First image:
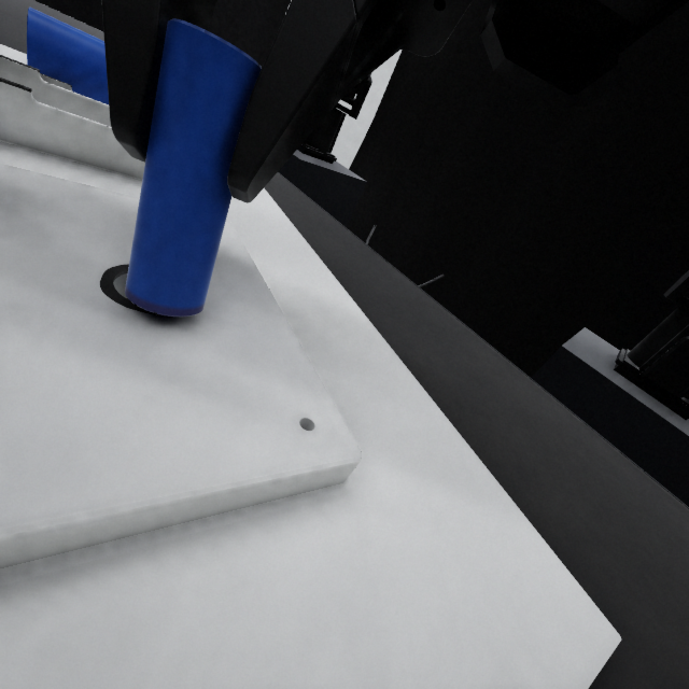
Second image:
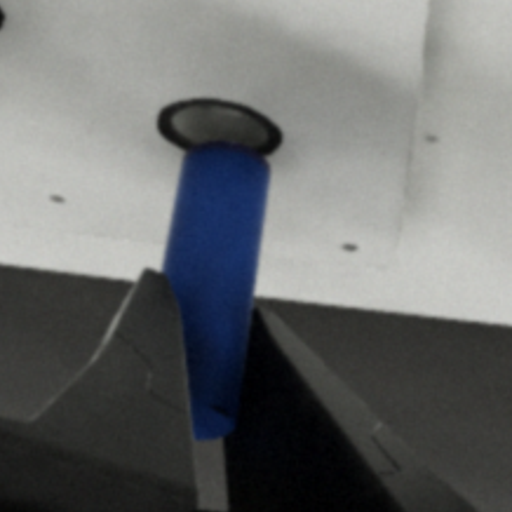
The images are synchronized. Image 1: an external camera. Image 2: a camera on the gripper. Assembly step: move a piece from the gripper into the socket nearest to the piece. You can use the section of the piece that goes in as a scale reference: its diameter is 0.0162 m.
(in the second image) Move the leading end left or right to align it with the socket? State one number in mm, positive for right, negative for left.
-2.4
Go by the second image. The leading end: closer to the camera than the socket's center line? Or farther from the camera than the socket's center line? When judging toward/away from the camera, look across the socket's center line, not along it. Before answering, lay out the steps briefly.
The second image: leading end at (226, 166), socket at (219, 131)
The first image: leading end at (165, 300), socket at (154, 288)
Let g be the gap along the axis, d the offset away from the second image's camera, and s the offset to the right in the second image
s ≈ 2.4 mm
In the second image it looks 5.9 mm out along the axis: 0.88 g + 0.47 d = 5.9
In the first image it looks -2.3 mm out along the axis: 0.85 g - 0.53 d + 0.02 s = -2.3
Solving: g = 2.3 mm, d = 8.2 mm
Answer: farther
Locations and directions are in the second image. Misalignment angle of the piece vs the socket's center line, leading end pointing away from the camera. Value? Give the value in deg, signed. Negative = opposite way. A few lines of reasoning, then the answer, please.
If it were straight, the piece would be seen about 64° from end-on
It's seen about 54° from end-on
Its rear end leans 64 - 54 = 10° closer to the camera, so its leading end points farther from the camera
Answer: 10
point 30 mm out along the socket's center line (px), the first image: (178, 163)
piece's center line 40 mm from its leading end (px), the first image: (205, 107)
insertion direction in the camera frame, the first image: [-0.42, 0.76, 0.50]
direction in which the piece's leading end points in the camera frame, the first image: [-0.37, 0.85, 0.37]
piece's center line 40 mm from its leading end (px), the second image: (193, 365)
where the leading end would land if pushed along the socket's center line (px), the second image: (228, 154)
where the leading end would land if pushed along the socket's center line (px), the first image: (164, 309)
